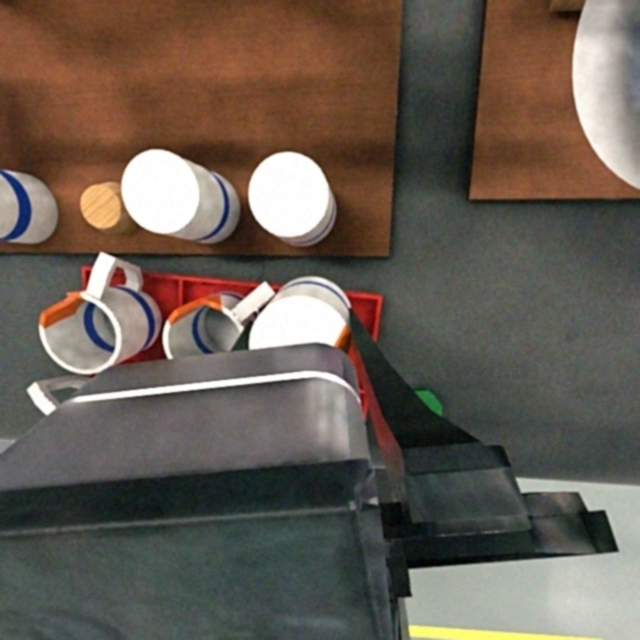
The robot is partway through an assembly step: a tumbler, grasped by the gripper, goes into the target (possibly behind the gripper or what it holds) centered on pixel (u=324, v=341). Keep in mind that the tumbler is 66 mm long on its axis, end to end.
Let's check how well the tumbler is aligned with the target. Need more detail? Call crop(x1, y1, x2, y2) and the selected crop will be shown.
crop(190, 160, 460, 430)
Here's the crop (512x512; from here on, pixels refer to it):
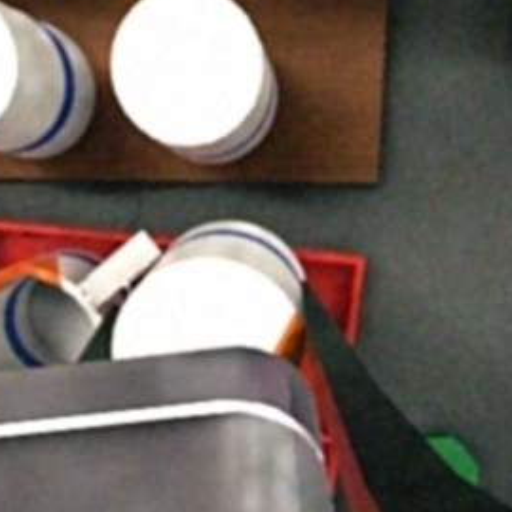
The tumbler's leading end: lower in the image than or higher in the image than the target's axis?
Higher
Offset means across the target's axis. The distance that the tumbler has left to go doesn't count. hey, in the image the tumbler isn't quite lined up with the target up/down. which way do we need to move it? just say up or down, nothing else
down
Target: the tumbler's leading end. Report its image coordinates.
x=229, y=299
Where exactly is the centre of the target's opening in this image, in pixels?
x=255, y=343
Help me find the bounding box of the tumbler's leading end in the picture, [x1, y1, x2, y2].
[151, 221, 307, 374]
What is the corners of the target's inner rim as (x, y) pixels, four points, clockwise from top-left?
x=172, y=245, x=357, y=264, x=334, y=437, x=160, y=418
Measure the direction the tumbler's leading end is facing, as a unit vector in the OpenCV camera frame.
[0.04, -0.20, 0.98]
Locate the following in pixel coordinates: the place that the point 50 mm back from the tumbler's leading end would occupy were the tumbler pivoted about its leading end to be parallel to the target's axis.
x=213, y=339
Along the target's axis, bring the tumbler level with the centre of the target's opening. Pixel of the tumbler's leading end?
x=238, y=275
